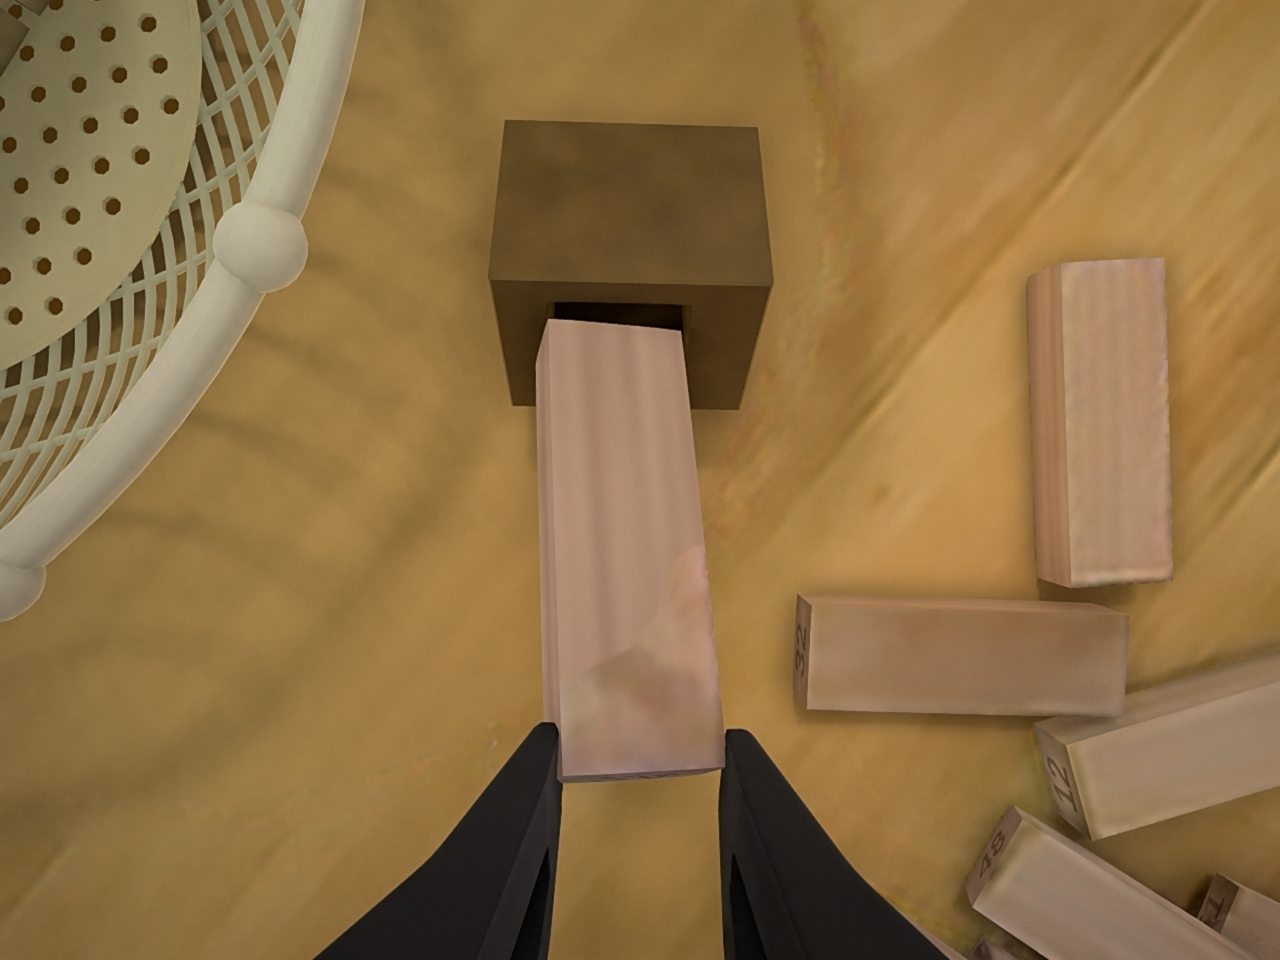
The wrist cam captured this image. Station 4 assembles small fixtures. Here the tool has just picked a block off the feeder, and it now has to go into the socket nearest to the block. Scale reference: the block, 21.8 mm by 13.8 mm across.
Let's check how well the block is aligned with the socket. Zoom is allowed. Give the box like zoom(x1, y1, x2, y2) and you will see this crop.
zoom(290, 170, 1010, 890)
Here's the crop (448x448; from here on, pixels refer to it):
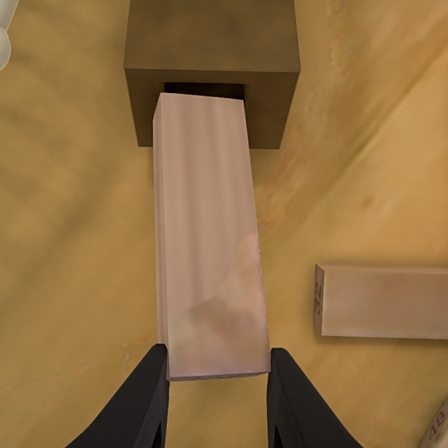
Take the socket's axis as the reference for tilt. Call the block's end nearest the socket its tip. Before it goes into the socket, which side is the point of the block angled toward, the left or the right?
It's angled toward the left.
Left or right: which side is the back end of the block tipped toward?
Right
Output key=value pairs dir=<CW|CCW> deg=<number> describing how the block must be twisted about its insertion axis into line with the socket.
dir=CCW deg=13
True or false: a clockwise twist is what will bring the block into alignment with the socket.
False
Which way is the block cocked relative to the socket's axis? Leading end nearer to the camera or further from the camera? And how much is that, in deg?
4° nearer
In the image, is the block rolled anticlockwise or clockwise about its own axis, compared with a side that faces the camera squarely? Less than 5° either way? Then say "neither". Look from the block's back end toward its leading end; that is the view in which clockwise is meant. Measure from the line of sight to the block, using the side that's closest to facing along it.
clockwise
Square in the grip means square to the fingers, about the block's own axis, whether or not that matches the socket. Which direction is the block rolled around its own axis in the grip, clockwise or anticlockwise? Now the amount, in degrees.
14° clockwise
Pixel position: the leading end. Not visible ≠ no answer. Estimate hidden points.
[197, 109]
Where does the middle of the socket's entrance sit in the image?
[204, 101]
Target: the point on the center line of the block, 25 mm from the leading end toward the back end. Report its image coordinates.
[202, 197]
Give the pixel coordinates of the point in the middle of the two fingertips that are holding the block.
[219, 368]
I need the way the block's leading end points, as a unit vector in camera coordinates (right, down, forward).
[-0.07, -0.92, 0.40]
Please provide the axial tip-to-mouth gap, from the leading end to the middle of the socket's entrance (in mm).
2.7
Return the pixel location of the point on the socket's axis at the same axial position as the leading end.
[204, 109]
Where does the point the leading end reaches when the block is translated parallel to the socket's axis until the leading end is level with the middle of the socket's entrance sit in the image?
[197, 101]
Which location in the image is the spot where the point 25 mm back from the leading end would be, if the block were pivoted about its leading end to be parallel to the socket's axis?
[195, 194]
